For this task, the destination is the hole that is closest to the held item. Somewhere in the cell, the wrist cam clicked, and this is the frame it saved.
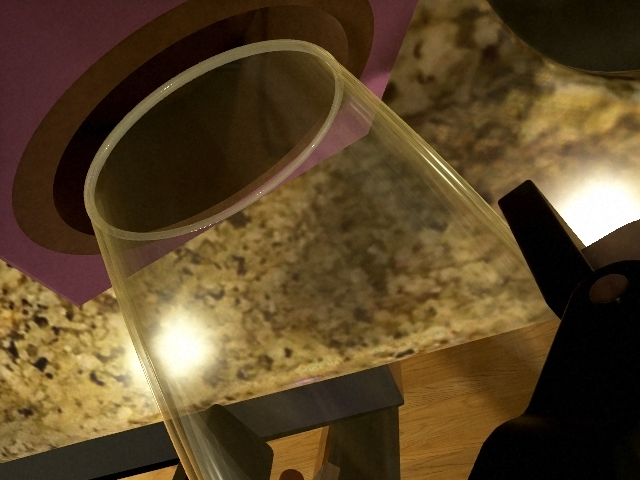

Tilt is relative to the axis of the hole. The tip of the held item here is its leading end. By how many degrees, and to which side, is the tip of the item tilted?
2° to the right
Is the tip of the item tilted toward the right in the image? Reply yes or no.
yes
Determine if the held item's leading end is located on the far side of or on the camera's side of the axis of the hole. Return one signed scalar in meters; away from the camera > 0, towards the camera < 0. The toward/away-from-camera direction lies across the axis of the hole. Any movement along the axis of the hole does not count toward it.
-0.0005
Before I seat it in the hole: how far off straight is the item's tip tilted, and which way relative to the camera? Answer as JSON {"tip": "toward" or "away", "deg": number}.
{"tip": "away", "deg": 4}
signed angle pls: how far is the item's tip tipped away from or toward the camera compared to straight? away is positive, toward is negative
+4°
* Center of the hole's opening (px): [215, 138]
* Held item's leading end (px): [223, 150]
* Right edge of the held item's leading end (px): [340, 73]
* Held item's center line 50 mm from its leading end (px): [336, 322]
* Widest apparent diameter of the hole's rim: 340 px
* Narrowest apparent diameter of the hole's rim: 159 px
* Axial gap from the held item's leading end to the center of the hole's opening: 0.0039 m
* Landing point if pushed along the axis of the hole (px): [214, 138]
